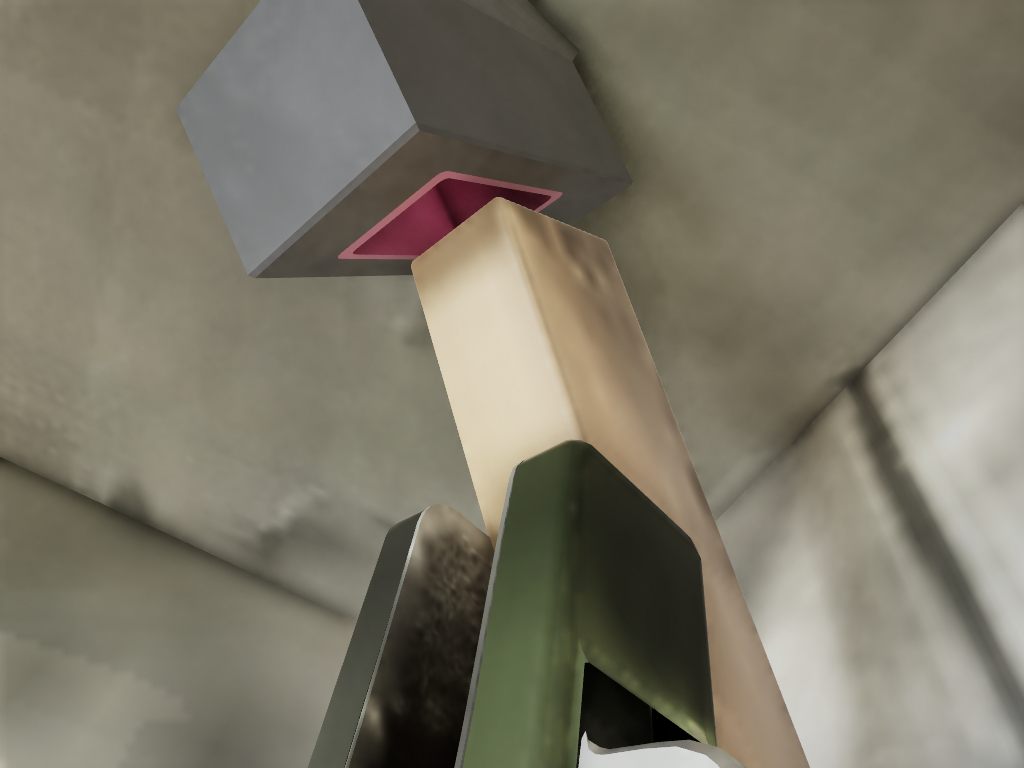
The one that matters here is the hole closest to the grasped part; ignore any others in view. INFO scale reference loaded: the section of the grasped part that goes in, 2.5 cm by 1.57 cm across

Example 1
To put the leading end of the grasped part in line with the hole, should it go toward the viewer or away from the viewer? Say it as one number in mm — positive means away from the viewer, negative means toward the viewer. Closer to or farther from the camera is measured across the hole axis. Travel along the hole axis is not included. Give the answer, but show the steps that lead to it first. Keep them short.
Leading end at (513, 249), hole at (459, 223)
Gap along the axis ≈ 6.7 mm
Pushed straight in, it lands at (491, 205)
Its miss has a component of 1.9 px toward the viewer
Scale that way ≈ 2.6 px/mm
Offset = 1.9 / 2.6 = 0.7 mm
So: 0.7
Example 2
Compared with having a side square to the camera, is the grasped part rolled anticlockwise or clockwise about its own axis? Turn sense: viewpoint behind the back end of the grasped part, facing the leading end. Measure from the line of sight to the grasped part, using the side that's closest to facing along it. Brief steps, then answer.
Across its leading end, its midline runs from (472, 278) to (557, 217)
Square to the camera, that would run from (458, 270) to (568, 228)
So it's rolled about 30° anticlockwise
So: anticlockwise
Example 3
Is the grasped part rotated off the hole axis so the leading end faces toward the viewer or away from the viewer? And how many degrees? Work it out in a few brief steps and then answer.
If it were straight, the grasped part would be seen about 74° from end-on
It's seen about 63° from end-on
Its back end leans 74 - 63 = 11° toward the viewer, so its leading end points away from the viewer
So: 11° away
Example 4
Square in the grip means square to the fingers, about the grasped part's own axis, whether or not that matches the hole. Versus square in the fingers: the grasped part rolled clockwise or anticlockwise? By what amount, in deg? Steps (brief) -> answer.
Across its leading end, its midline runs from (472, 278) to (557, 217)
Square in the fingers, that would run from (471, 278) to (559, 217)
So it's rolled about 2° anticlockwise
So: 2° anticlockwise
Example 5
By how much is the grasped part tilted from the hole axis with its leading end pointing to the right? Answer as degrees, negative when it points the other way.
5
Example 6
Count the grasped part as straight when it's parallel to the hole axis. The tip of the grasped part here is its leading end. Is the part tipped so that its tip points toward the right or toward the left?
Its tip points toward the right.
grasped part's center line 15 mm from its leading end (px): (550, 351)
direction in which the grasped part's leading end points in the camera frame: [-0.31, -0.91, 0.29]
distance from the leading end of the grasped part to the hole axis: 5.0 mm
